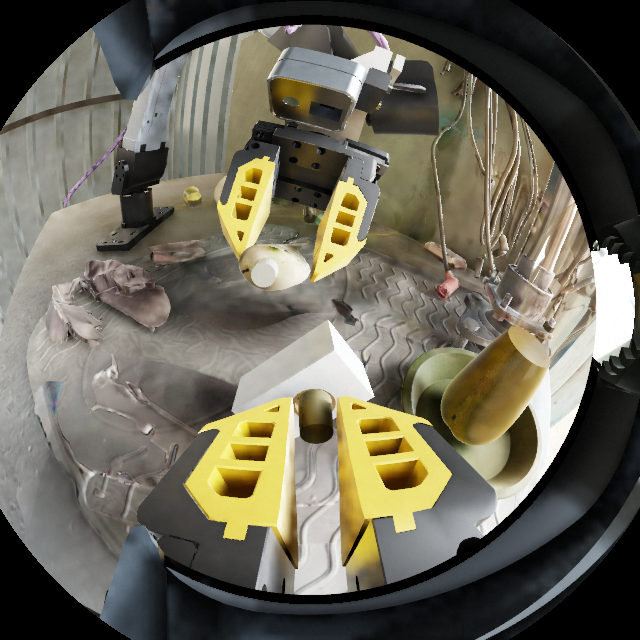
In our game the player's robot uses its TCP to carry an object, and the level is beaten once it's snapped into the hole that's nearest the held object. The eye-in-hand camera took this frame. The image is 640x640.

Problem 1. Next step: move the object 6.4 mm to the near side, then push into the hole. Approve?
No. That move goes the wrong way. Shift the object 6.4 mm to the far side. Then guide it straight in.
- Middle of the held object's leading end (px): (314, 401)
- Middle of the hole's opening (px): (313, 405)
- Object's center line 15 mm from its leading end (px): (316, 428)
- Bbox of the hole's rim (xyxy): [295, 391, 332, 417]
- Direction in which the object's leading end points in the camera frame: [-0.05, -0.43, 0.90]
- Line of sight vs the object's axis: 44 degrees
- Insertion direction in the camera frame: [-0.07, -0.43, 0.90]
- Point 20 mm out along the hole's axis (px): (316, 440)
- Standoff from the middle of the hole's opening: 4.2 mm
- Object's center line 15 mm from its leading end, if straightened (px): (316, 428)
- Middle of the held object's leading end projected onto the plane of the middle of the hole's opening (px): (314, 394)
